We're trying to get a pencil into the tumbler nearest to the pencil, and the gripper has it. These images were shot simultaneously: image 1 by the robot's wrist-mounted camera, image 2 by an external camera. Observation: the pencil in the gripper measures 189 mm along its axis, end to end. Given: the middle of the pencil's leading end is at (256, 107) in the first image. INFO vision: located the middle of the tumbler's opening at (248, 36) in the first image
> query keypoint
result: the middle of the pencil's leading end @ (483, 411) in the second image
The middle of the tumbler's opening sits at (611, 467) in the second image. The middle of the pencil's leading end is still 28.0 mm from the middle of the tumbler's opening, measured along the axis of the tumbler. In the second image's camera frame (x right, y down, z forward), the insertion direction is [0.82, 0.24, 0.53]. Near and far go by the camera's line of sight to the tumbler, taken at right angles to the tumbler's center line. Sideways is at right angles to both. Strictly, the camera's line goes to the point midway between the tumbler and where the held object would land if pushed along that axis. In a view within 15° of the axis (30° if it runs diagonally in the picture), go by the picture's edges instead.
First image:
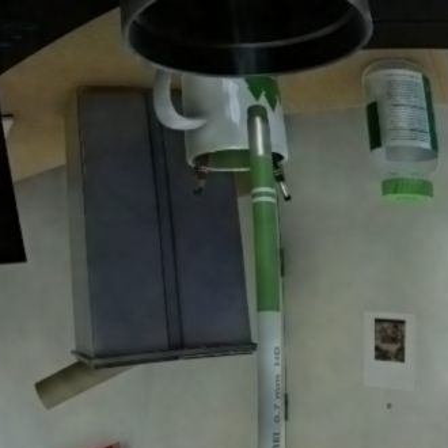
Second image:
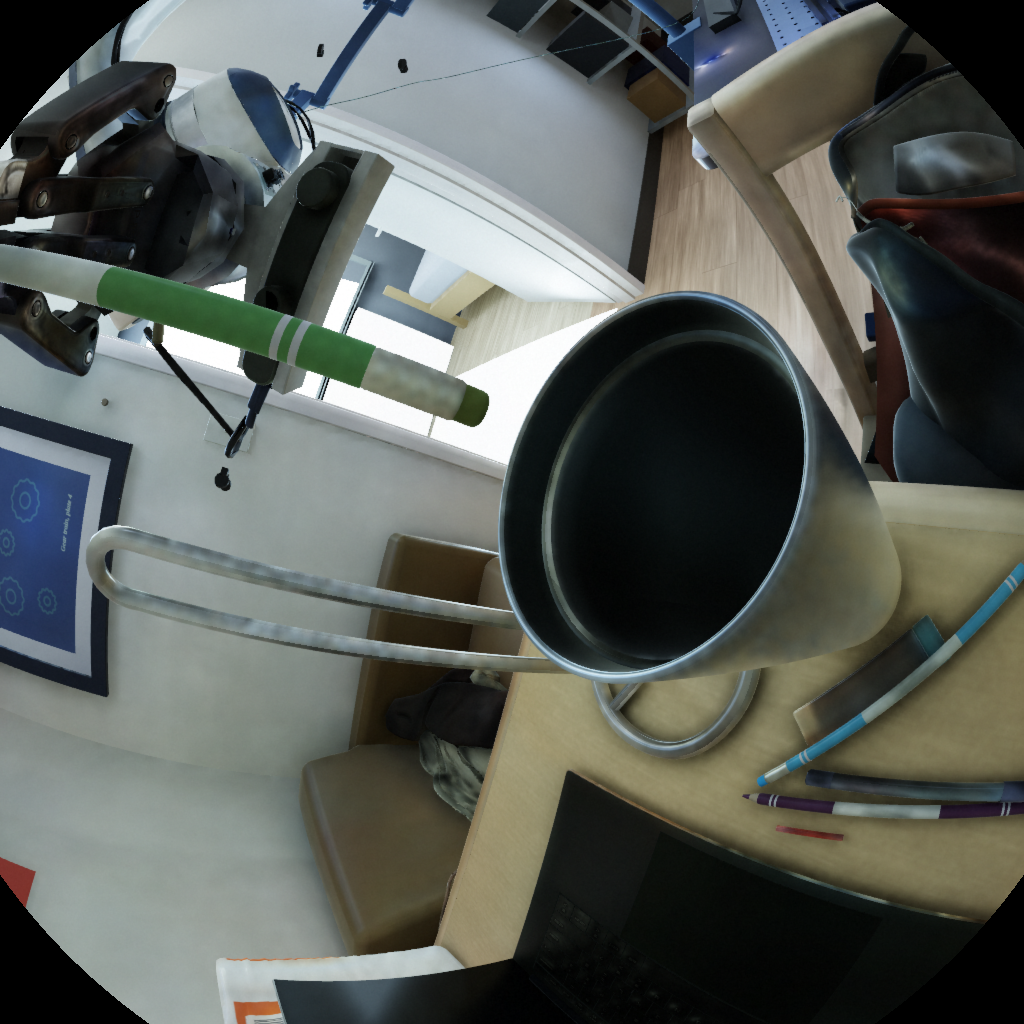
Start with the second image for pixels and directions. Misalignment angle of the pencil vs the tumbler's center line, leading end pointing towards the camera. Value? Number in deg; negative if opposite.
9
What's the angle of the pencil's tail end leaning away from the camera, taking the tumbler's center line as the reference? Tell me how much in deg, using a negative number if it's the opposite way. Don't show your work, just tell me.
9
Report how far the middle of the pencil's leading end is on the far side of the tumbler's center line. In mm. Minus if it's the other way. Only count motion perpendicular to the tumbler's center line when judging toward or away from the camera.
1.5
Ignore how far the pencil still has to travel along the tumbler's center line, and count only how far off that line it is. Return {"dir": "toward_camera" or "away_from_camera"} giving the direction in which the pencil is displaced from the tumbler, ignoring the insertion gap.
{"dir": "away_from_camera"}
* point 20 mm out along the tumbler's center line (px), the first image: (254, 87)
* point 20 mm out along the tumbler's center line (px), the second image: (528, 431)
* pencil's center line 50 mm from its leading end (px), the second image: (192, 309)
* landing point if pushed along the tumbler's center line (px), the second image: (607, 464)
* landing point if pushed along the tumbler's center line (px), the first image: (248, 34)
